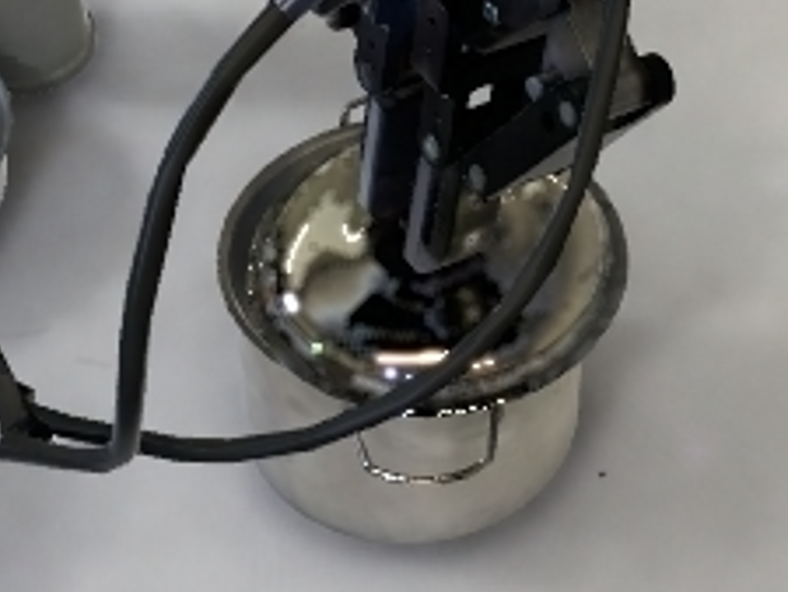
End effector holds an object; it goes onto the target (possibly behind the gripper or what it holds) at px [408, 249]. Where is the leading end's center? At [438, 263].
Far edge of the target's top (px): [407, 114]
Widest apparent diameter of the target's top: 382 px
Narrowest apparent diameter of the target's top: 280 px
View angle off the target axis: 42°
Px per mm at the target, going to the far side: 2.9
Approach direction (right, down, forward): [-0.08, 0.74, 0.67]
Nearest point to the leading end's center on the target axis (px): [408, 236]
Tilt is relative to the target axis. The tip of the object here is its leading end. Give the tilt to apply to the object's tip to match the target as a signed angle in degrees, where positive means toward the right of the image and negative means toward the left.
-2°
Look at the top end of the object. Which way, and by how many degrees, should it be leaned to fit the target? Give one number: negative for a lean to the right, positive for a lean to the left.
-2°
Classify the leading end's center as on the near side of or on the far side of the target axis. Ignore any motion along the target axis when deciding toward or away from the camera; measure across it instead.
Near side
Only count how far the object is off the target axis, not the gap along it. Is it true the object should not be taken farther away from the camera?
No
